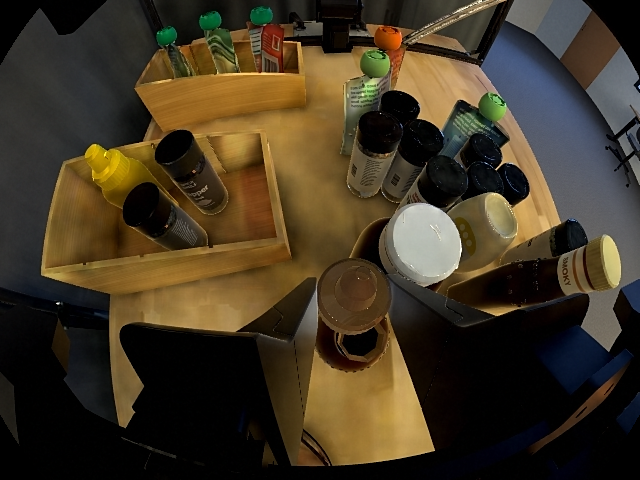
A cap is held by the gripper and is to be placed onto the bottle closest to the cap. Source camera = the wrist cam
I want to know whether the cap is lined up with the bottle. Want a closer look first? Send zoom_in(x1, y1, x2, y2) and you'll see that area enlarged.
zoom_in(240, 190, 460, 410)
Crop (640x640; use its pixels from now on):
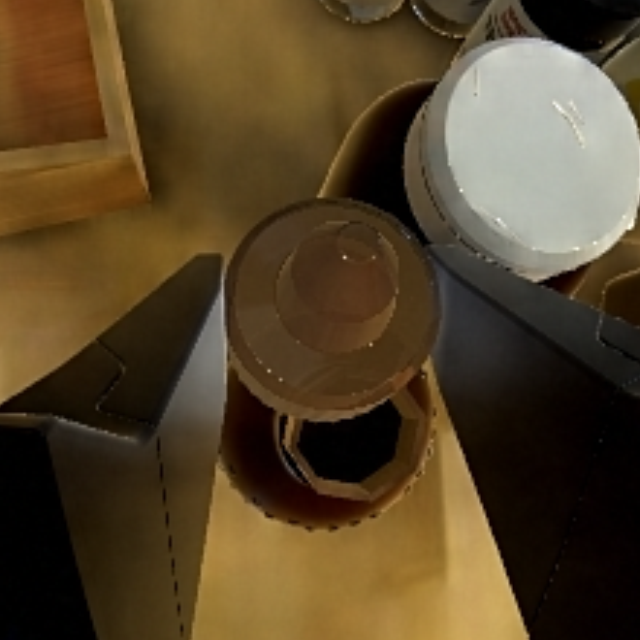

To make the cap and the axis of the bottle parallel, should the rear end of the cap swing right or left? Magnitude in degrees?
2° right

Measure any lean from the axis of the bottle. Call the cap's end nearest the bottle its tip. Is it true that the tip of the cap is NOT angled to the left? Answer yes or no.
yes

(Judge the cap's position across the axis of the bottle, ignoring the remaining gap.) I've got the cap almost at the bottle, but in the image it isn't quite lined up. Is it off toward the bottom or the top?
top

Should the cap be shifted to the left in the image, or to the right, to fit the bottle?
It should be shifted to the right.

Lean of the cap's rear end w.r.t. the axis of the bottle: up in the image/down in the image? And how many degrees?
9° up
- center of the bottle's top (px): (359,434)
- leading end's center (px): (322,324)
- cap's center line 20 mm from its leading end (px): (337,290)
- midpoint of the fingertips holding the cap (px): (309,284)

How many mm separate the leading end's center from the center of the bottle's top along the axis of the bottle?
Unclear from nearly end-on: about 11 to 25 mm. A look from the side would settle it.
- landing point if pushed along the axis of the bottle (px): (309,331)
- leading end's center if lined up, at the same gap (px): (379,442)
